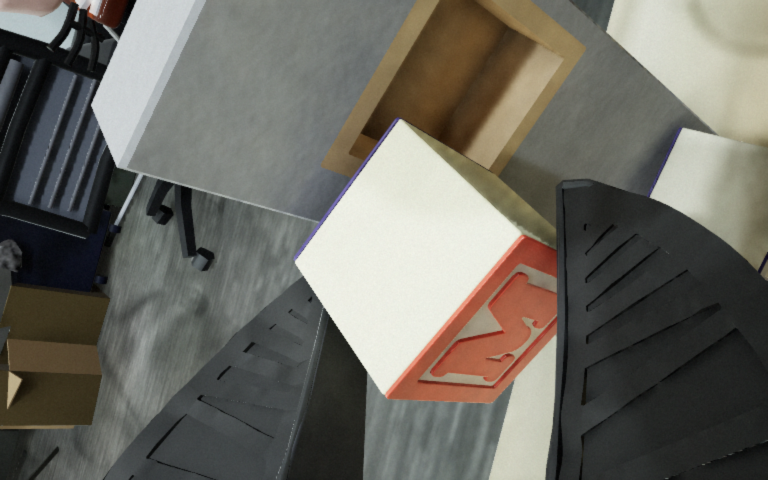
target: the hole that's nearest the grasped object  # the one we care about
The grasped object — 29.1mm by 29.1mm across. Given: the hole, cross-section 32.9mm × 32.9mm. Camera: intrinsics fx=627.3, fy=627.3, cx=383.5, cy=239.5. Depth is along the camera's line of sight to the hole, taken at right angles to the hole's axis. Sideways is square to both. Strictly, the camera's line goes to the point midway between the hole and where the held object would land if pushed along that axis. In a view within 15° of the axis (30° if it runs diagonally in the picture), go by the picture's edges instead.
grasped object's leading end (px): [398, 212]
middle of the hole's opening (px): [462, 103]
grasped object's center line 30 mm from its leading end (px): [505, 333]
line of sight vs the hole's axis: 45 deg
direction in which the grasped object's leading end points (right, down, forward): [-0.51, -0.61, 0.60]
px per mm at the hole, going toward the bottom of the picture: 5.8
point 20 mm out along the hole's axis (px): [535, 157]
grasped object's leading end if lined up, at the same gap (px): [485, 120]
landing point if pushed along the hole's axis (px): [379, 192]
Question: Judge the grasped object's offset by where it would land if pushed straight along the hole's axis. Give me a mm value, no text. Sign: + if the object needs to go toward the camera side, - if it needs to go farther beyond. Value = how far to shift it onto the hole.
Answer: -0.7
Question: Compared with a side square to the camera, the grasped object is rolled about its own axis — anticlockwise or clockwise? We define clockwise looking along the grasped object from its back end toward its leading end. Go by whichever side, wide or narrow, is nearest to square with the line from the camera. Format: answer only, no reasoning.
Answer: anticlockwise
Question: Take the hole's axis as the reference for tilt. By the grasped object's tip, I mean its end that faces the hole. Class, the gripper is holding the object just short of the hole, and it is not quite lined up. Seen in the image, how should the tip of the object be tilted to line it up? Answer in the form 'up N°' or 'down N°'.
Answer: down 2°
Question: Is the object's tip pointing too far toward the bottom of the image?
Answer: No
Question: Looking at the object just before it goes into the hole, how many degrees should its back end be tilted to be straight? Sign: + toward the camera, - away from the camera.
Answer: +4°
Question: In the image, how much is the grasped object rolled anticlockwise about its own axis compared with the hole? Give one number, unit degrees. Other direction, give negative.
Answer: -4
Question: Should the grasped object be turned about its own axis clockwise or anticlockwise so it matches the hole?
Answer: anticlockwise
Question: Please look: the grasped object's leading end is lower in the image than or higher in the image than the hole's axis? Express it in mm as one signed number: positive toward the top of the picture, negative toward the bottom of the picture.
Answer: -21.8
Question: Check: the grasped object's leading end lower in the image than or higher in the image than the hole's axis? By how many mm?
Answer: lower, 21.8 mm
